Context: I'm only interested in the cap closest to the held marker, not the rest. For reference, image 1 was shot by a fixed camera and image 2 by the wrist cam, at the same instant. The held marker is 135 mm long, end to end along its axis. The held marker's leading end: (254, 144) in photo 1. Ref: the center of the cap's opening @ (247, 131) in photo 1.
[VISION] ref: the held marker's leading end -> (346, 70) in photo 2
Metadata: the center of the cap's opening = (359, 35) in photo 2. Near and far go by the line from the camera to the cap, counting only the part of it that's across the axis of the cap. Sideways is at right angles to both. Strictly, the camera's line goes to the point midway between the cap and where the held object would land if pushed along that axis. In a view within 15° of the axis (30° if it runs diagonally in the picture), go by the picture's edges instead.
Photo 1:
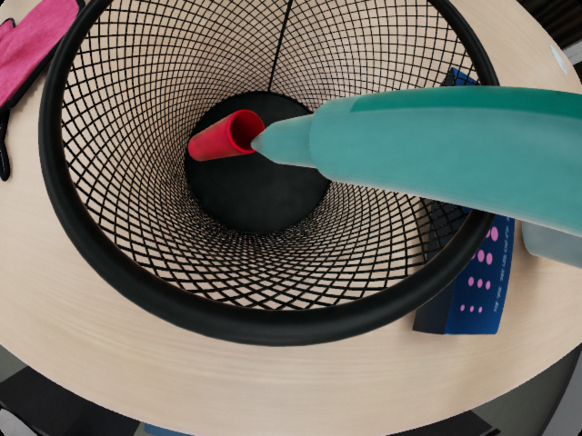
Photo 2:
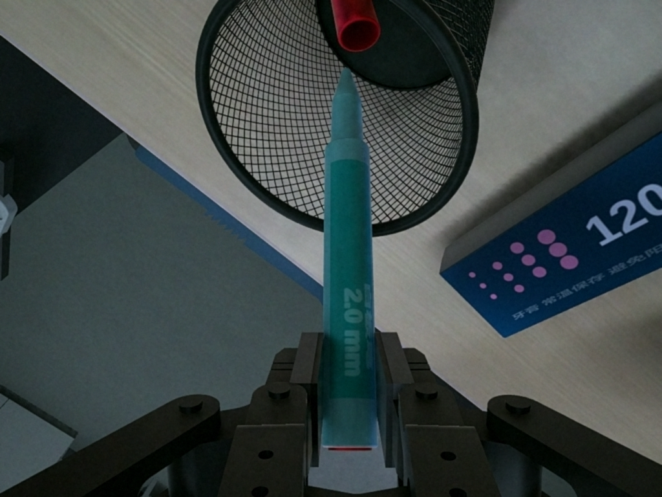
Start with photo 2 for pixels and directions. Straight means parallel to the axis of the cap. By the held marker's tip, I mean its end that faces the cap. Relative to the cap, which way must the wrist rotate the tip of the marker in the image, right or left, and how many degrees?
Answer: Left, 10 degrees

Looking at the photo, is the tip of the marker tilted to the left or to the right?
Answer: To the right.

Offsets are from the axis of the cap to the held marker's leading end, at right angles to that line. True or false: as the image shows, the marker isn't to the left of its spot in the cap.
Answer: False

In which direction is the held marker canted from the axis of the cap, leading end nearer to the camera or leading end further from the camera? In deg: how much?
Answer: nearer, 1 degree

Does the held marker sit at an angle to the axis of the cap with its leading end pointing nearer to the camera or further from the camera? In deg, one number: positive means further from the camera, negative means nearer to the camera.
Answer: -1

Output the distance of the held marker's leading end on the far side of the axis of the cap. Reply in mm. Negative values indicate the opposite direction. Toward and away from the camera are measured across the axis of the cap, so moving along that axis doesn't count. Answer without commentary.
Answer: 3.3

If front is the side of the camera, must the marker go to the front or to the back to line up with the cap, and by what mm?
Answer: To the front, 3.3 mm.

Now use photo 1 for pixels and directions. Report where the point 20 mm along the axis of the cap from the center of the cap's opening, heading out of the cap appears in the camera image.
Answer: (285, 119)

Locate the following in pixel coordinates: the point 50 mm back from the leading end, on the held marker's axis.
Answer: (408, 141)

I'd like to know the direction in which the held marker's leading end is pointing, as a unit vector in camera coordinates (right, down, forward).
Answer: [-0.58, -0.22, 0.79]

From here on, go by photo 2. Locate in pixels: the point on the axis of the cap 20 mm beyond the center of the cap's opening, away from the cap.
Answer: (369, 75)

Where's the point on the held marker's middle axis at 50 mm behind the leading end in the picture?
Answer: (347, 186)

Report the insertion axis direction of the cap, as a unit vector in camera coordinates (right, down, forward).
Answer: [-0.16, -0.90, 0.41]

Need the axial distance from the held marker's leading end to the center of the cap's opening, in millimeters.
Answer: 11.6 mm

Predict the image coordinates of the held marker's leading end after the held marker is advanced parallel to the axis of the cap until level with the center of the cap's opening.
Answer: (341, 47)

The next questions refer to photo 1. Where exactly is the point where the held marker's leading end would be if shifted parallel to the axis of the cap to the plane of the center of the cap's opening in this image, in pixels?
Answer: (235, 149)
